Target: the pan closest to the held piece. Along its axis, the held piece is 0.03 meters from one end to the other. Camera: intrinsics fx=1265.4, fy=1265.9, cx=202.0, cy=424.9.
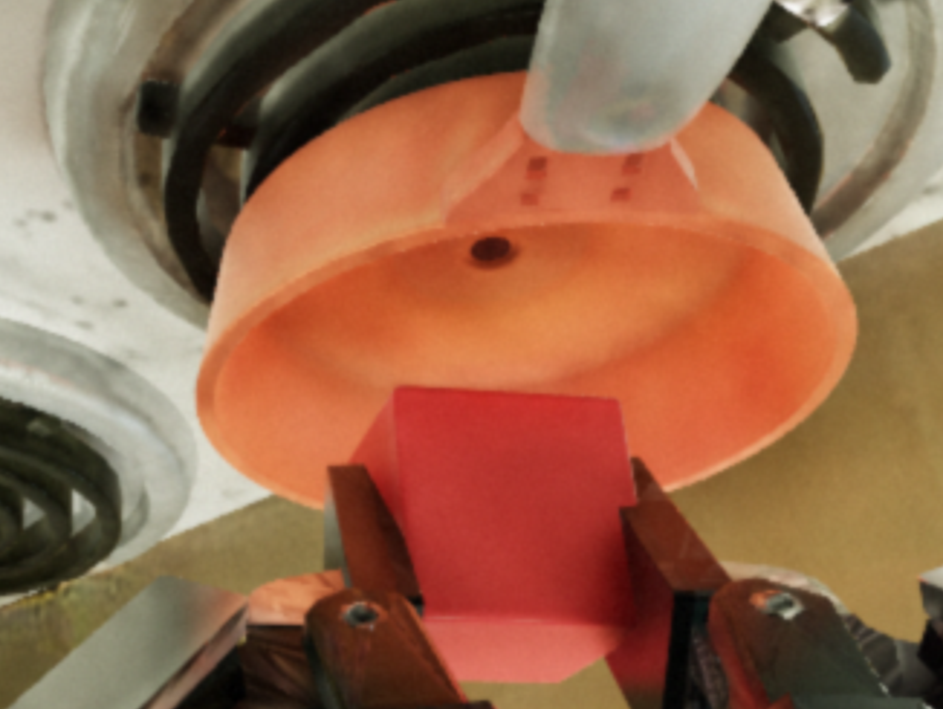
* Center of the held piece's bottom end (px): (470, 435)
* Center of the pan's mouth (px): (511, 396)
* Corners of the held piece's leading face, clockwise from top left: (394, 381), (623, 394), (534, 481), (336, 472)
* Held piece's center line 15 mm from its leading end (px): (482, 541)
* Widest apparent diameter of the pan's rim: 620 px
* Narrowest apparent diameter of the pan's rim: 287 px
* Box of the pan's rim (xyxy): [217, 220, 834, 513]
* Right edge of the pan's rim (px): (832, 360)
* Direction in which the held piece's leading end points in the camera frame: [-0.01, -0.91, 0.42]
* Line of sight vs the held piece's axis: 66 degrees
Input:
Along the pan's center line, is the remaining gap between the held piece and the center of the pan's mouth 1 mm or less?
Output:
No
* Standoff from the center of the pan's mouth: 9 mm
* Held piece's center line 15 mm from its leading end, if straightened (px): (481, 539)
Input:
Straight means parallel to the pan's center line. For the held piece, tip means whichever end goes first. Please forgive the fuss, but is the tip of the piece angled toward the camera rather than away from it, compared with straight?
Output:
Yes
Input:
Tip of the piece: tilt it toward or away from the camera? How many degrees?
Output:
Away, 3°
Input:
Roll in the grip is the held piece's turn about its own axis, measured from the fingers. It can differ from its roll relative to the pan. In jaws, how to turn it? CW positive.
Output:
-10°
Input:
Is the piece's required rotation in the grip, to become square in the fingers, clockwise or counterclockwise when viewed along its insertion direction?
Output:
Counterclockwise
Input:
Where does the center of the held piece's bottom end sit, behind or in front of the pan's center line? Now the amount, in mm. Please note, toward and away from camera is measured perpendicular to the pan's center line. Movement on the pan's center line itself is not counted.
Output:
7 mm in front
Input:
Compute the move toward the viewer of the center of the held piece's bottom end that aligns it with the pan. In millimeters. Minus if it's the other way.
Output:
-7
